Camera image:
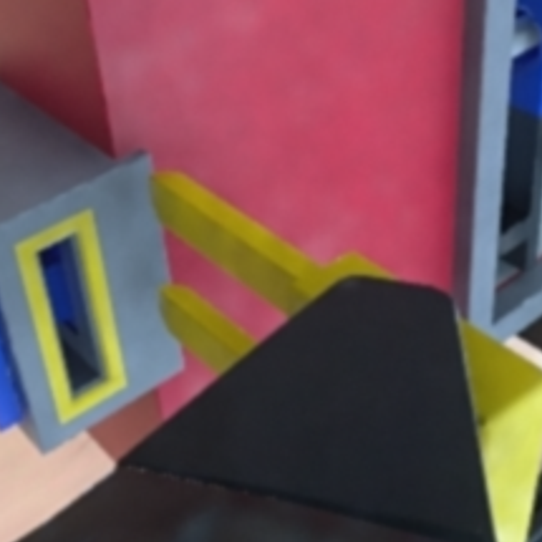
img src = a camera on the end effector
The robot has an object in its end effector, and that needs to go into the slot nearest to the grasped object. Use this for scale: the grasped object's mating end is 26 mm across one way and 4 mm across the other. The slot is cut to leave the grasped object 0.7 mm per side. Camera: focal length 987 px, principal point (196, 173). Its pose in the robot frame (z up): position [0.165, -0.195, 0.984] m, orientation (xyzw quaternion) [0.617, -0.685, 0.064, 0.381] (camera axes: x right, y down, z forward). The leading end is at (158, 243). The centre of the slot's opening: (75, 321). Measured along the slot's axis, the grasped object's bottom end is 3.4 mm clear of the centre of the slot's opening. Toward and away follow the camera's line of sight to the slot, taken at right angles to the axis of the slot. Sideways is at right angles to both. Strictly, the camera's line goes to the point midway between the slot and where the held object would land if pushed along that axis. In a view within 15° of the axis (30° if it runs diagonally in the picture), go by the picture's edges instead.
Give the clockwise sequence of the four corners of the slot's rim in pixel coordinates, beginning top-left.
(36, 254), (77, 232), (109, 381), (73, 403)

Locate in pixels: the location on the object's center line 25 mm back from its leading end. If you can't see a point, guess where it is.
(272, 330)

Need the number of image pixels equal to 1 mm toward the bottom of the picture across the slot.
7.1

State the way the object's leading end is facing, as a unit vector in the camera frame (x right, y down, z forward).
[-0.60, -0.39, 0.70]

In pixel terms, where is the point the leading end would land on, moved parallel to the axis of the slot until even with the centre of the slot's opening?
(144, 233)

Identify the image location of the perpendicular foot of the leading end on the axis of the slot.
(87, 333)

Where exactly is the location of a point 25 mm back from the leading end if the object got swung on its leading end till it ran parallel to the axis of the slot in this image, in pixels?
(272, 329)

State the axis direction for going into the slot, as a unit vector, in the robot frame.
[0.00, 0.00, -1.00]

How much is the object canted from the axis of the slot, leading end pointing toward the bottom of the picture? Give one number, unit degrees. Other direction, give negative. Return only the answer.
-0.3

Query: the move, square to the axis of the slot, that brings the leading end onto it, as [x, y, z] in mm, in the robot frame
[-11.0, 11.7, 0.0]

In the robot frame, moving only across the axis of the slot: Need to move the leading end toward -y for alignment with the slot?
no

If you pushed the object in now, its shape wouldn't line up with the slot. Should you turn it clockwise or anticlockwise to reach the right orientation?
Turn it anticlockwise.

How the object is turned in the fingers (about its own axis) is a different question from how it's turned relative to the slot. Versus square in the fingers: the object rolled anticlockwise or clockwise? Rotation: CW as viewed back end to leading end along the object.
clockwise
